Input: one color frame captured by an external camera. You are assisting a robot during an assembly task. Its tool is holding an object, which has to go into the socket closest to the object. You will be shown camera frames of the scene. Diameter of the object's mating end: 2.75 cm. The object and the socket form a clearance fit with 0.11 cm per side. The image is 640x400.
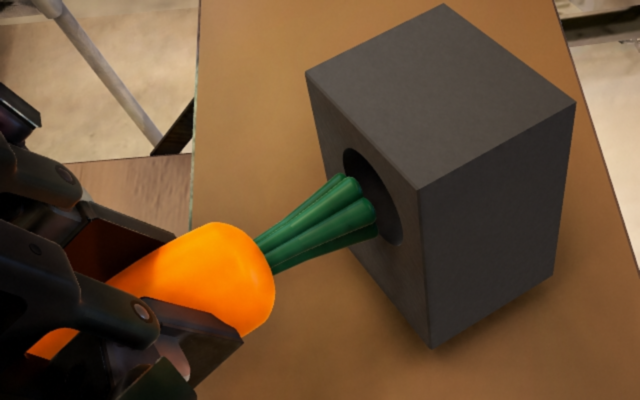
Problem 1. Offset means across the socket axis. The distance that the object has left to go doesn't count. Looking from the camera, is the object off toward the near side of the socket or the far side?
Far side
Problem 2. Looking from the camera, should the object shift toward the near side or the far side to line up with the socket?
Near side
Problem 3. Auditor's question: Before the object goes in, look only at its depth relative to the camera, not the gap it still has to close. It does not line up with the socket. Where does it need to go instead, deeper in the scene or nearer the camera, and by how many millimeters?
Nearer the camera, 2.0 mm
